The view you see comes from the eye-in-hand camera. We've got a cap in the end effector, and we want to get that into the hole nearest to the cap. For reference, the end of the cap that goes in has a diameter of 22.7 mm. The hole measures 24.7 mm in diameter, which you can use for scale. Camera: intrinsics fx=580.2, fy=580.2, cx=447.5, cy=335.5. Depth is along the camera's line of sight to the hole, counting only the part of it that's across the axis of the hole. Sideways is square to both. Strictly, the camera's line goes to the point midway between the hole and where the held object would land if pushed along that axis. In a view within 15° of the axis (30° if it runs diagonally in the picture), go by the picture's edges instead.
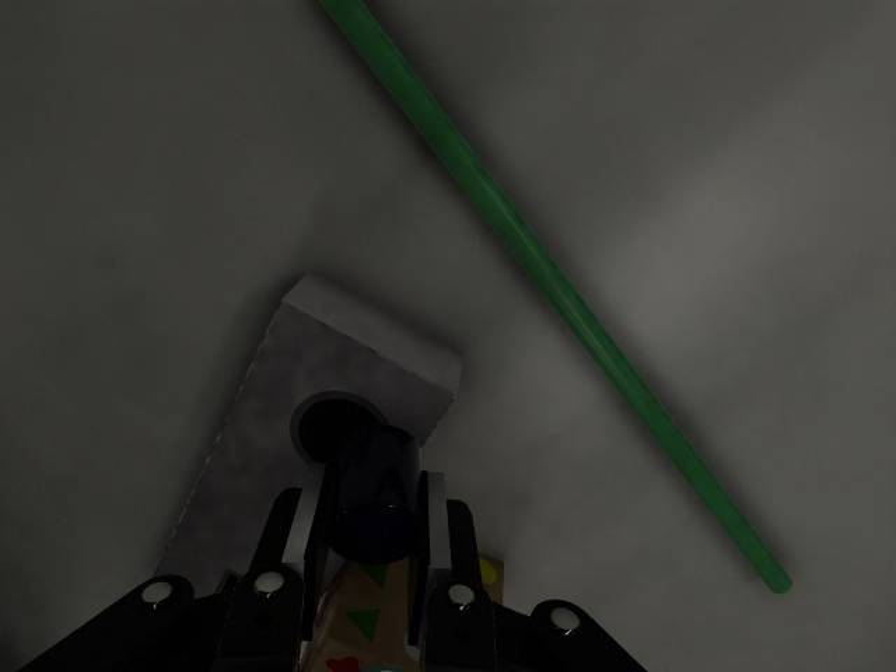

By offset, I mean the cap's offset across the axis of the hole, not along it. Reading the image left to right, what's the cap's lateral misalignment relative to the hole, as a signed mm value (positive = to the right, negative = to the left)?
+11.7 mm
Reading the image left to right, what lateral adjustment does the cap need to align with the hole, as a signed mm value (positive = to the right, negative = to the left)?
-11.7 mm
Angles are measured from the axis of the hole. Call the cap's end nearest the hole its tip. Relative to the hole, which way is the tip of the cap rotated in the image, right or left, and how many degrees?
Left, 11 degrees
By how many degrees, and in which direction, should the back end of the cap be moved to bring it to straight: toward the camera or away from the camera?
6°, toward the camera
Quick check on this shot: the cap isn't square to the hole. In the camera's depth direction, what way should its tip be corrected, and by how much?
Away from the camera, 6°
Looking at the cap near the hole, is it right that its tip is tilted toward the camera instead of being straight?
Yes
